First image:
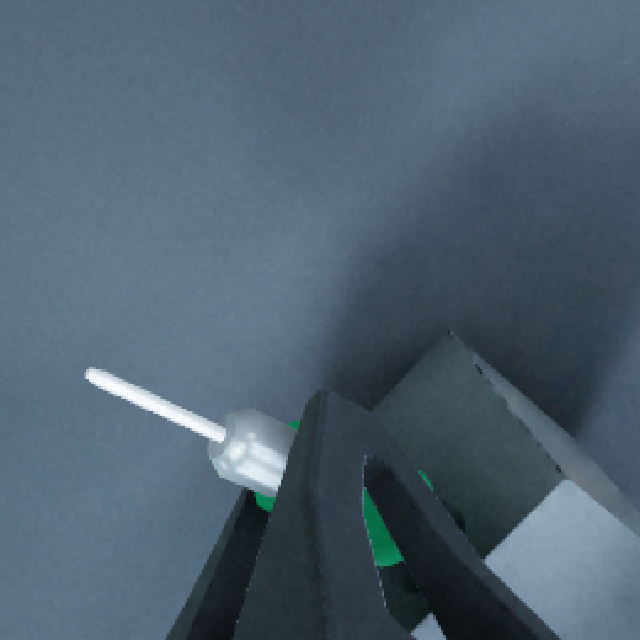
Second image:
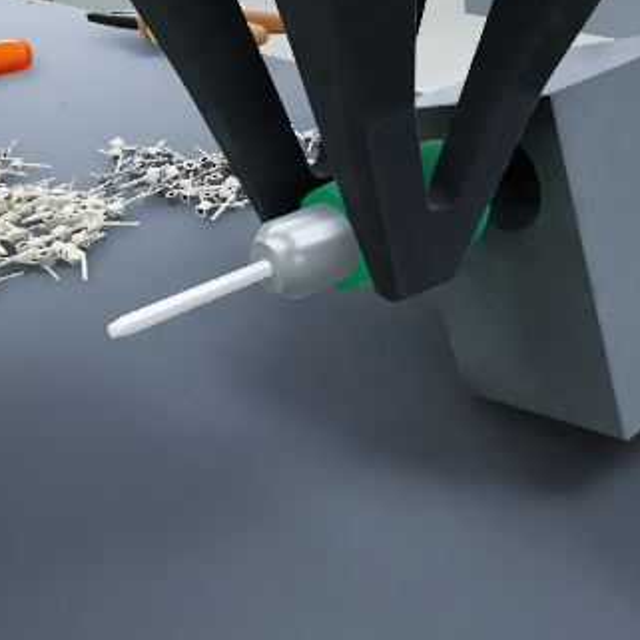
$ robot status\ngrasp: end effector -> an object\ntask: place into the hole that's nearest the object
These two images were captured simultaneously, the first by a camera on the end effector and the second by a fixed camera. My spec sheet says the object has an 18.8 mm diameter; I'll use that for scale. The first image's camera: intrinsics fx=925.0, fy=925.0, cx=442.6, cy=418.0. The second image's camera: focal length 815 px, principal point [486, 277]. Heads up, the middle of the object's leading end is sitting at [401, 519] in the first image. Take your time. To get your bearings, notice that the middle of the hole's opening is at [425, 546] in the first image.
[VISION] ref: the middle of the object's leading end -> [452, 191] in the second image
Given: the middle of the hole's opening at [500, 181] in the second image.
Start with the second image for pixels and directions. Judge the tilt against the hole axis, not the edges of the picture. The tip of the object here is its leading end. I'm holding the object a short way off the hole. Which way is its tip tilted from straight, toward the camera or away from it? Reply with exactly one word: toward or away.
away
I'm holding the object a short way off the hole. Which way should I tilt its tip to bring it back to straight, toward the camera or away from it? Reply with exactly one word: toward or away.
toward
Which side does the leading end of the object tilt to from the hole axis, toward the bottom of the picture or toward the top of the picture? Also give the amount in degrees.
1.9 degrees down
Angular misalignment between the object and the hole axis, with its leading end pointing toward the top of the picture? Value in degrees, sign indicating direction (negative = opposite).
-1.9
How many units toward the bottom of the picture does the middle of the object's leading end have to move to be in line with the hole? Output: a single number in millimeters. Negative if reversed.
2.0
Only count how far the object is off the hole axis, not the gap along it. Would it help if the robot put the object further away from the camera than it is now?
No
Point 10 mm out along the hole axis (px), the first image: [389, 522]
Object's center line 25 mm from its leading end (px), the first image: [292, 468]
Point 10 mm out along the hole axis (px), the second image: [459, 201]
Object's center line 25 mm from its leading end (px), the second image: [342, 236]
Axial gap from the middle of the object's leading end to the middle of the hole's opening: 9.4 mm
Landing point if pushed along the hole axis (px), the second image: [489, 174]
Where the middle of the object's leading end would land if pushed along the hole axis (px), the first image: [435, 542]
